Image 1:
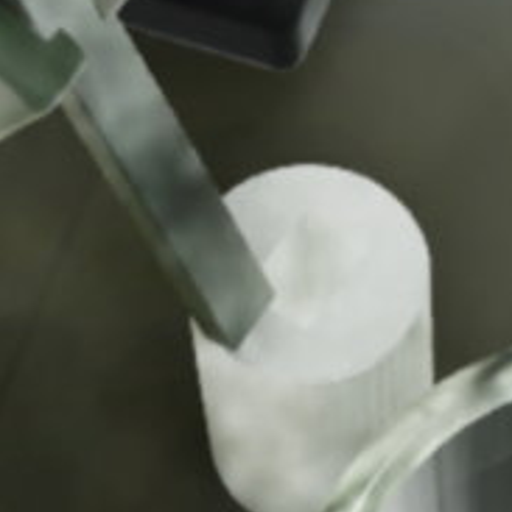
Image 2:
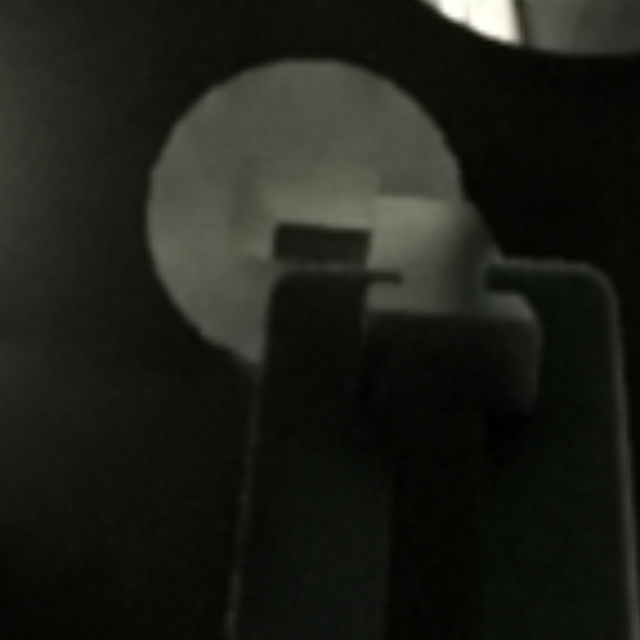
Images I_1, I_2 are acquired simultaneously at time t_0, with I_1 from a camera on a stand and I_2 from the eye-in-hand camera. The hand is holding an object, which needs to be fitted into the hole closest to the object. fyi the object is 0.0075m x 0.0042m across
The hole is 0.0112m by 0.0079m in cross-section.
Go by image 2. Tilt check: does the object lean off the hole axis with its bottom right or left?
left
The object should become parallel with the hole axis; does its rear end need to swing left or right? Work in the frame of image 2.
left
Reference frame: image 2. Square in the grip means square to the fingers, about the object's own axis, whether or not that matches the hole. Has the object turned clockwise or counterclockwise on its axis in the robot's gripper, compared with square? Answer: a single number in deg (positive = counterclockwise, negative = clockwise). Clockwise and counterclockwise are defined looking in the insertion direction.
-2
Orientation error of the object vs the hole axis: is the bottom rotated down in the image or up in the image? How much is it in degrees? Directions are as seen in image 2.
up, 16°
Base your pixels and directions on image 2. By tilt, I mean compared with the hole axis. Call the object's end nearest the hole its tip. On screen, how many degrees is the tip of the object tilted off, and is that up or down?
16°, up
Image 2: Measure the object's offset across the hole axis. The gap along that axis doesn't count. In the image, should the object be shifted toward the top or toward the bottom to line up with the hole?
Toward the top
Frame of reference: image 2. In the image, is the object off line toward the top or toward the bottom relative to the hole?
Toward the bottom
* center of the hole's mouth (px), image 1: [306, 269]
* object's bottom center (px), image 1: [241, 317]
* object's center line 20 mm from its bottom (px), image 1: [172, 201]
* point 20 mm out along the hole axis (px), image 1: [297, 166]
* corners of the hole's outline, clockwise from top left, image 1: [306, 209], [370, 247], [307, 331], [242, 291]
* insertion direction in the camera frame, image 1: [0.07, 0.63, 0.77]
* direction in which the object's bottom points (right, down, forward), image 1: [0.33, 0.68, 0.66]
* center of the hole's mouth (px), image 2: [303, 211]
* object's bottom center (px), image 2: [422, 226]
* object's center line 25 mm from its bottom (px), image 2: [431, 267]
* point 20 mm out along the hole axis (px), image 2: [276, 153]
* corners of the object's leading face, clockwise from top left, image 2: [375, 194], [475, 202], [470, 257], [370, 249]
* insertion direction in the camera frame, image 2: [0.05, 0.35, 0.93]
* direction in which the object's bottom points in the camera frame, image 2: [0.00, 0.08, 1.00]
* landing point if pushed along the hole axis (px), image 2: [424, 234]
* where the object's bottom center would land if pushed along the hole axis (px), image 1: [244, 334]
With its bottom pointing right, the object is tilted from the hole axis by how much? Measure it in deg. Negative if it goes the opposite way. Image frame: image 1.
+15
